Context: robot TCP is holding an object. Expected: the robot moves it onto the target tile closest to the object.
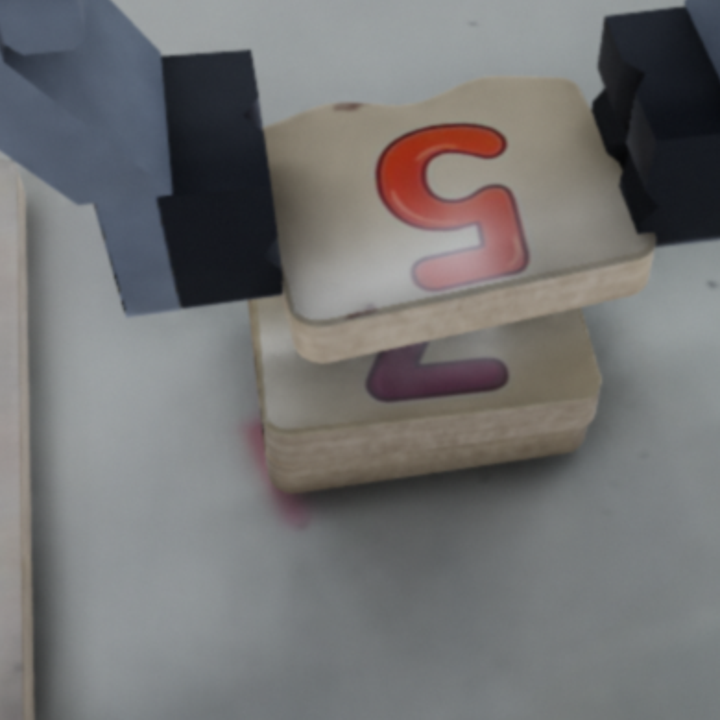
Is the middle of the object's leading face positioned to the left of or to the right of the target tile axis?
right
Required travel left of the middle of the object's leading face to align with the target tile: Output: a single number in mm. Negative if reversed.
2.4
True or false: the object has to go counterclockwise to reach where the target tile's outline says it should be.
False.
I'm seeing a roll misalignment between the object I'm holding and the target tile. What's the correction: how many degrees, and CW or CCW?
7° CW
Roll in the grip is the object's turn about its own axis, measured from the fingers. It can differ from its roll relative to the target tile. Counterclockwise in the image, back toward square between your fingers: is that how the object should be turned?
No
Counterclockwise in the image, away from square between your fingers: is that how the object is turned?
Yes
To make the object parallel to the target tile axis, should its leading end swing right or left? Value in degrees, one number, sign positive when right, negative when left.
0
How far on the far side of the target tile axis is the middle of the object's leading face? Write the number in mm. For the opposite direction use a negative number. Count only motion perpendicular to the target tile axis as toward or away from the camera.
0.5
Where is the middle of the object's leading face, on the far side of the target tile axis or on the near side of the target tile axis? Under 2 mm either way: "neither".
neither
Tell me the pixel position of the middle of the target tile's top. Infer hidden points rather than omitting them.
(419, 310)
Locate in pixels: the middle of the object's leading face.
(443, 223)
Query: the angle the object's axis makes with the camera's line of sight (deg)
42
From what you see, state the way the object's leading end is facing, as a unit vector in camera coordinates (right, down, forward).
[-0.06, 0.63, 0.78]
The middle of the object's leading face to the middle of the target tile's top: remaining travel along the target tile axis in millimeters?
13.4 mm
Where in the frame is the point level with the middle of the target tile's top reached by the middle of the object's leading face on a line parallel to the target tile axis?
(441, 307)
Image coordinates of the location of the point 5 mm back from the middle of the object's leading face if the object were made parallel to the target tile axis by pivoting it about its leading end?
(444, 188)
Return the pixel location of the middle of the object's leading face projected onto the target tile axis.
(420, 226)
